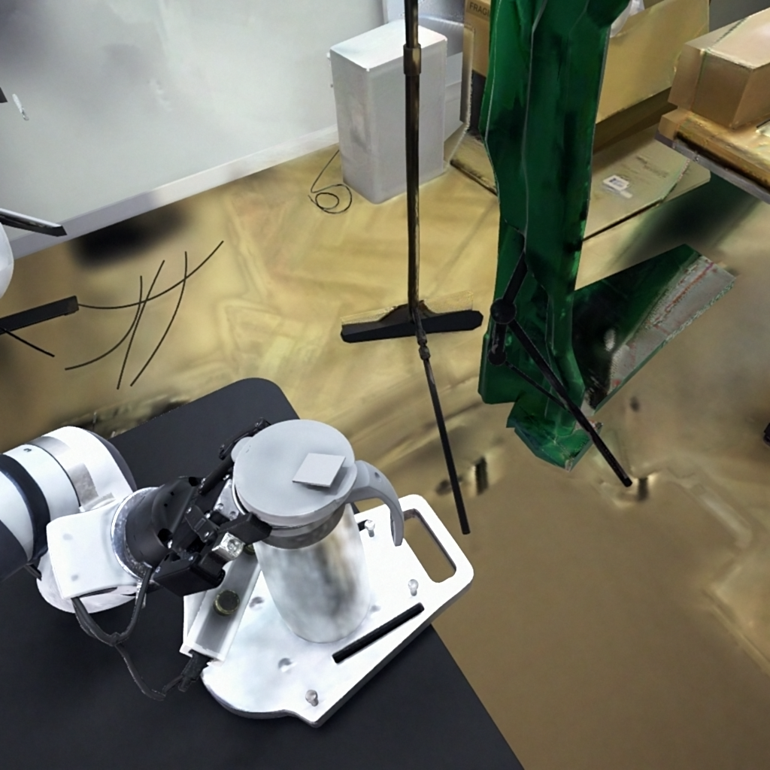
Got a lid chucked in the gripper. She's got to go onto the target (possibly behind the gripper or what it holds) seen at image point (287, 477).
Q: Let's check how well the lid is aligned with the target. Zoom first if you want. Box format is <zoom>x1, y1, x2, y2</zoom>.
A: <zoom>140, 390, 400, 650</zoom>
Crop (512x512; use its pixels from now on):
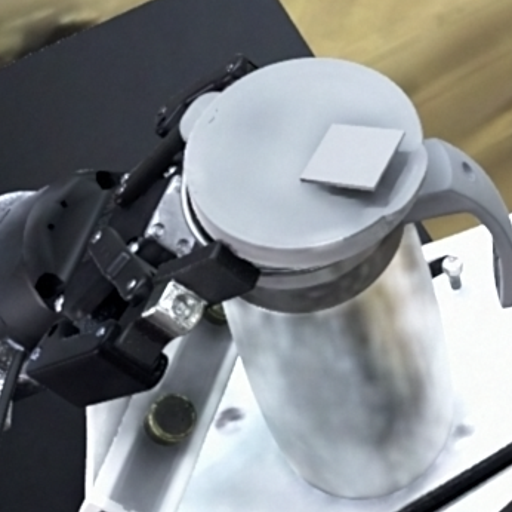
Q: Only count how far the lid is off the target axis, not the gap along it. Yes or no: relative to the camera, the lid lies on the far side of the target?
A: No
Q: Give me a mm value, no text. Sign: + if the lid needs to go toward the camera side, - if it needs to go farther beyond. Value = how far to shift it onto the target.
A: -3.1
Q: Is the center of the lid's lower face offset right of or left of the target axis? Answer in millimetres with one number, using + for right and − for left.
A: 6.5
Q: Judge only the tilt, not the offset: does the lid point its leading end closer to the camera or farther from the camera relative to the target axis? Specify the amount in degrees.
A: closer, 4°
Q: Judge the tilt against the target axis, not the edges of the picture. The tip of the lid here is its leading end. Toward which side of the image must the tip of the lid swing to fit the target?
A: Right
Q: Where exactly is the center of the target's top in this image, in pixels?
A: (291, 172)
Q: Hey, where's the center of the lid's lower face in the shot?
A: (308, 167)
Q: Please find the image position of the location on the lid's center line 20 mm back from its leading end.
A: (301, 133)
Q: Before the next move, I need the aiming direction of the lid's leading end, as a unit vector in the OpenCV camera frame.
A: [0.02, 0.70, 0.72]
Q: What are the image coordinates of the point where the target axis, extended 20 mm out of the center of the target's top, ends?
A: (281, 143)
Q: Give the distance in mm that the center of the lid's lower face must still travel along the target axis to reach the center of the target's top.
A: 4.5 mm
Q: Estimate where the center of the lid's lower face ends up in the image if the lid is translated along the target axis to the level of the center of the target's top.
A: (310, 173)
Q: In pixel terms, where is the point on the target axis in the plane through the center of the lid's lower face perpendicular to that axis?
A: (289, 166)
